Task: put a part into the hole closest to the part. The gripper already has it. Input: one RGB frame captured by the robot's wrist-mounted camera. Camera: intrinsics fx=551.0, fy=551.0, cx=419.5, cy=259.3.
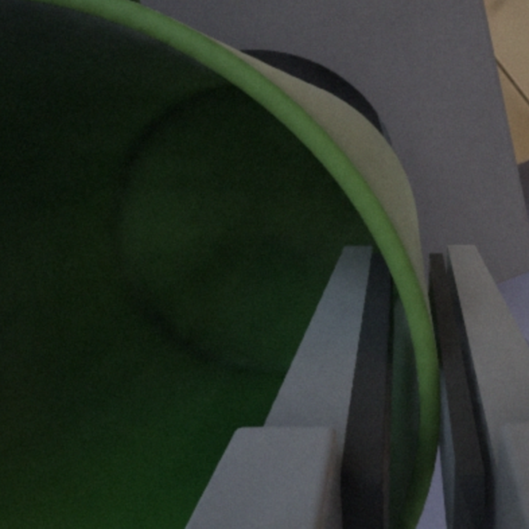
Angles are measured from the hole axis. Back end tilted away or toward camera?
toward
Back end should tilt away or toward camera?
away
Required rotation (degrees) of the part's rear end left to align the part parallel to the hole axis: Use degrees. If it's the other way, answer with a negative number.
-12.8
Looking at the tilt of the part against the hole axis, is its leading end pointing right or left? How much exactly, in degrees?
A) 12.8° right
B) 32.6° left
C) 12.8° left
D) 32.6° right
A
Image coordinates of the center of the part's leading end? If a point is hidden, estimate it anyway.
(266,233)
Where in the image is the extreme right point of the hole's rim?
(396,204)
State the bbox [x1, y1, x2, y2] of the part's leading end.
[113, 75, 418, 373]
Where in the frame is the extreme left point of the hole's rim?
(124,171)
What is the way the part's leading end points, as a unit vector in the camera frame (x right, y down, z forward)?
[-0.02, -0.24, 0.97]
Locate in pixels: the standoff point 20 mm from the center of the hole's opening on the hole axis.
(267,215)
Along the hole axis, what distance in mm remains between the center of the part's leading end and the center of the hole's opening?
30 mm
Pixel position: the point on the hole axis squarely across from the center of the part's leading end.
(265,231)
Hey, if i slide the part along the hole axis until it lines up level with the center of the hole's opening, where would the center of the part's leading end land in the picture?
(270,191)
